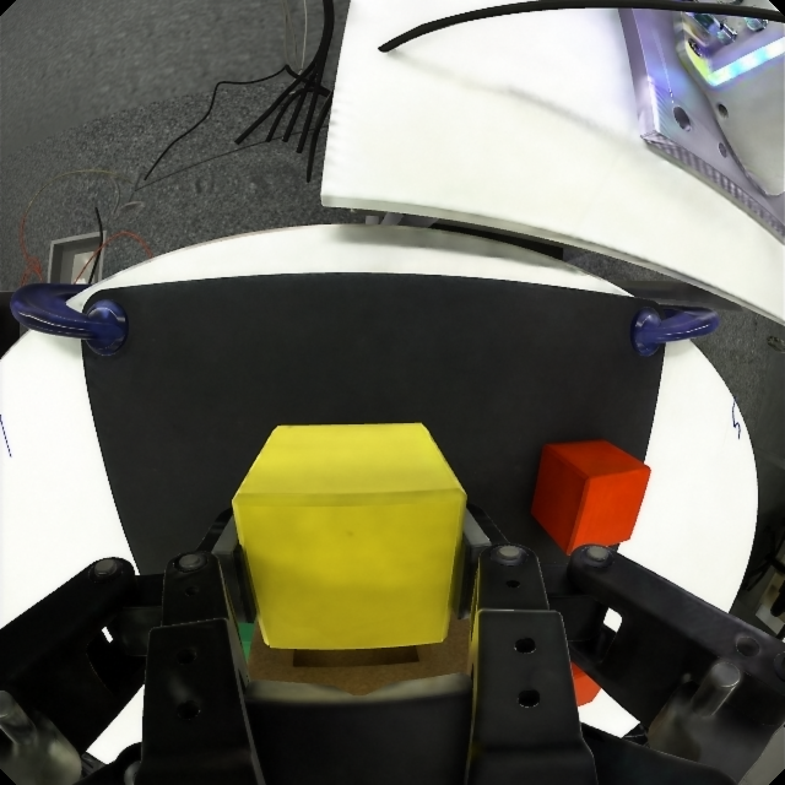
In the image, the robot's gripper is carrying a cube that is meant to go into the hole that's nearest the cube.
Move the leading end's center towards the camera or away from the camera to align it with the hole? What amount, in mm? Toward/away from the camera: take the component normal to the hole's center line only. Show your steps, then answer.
Leading end at (353, 593), hole at (352, 612)
Gap along the axis ≈ 25.3 mm
Pushed straight in, it lands at (356, 640)
Its miss has a component of 27.8 px towards the camera
Scale that way ≈ 1.94 px/mm
Offset = 27.8 / 1.94 = 14.3 mm
So: Away, 14.3 mm
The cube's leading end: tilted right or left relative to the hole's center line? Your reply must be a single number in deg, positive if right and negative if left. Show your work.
Leading end at (353, 593)
30 mm back along its center line: (349, 515)
If it were straight, that would be at (351, 516)
The difference has a component of 1.7 px left
At about 3.6 px/mm, that's 1.7 / 3.6 = 0.5 mm
Its back end leans asin(0.5 / 30) = 1° that way, so its leading end points right
So: 1
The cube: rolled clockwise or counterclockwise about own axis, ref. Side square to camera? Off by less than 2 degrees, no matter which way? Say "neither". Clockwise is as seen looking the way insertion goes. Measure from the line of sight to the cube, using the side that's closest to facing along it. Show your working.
Across its leading end, its midline runs from (278, 592) to (430, 588)
Square to the camera, that would run from (277, 593) to (429, 587)
So it's rolled about 1° clockwise
So: neither
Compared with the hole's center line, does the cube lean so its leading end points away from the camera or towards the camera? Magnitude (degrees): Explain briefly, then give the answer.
Leading end at (353, 593)
30 mm back along its center line: (349, 515)
If it were straight, that would be at (351, 516)
The difference has a component of 1.2 px away from the camera
At about 1.93 px/mm, that's 1.2 / 1.93 = 0.6 mm
Its back end leans asin(0.6 / 30) = 1° that way, so its leading end points towards the camera
So: Towards, 1 degree
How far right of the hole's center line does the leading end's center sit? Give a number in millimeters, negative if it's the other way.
0.7
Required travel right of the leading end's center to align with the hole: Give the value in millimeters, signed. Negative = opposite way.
-0.7
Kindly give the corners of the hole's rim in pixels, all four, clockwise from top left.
(291, 570), (409, 567), (434, 660), (277, 665)
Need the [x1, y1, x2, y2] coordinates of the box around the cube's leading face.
[266, 545, 446, 650]
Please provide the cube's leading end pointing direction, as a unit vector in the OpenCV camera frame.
[-0.01, 0.97, 0.22]
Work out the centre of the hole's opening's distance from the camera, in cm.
15.3 cm
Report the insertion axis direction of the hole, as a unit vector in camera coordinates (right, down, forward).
[-0.03, 0.97, 0.24]
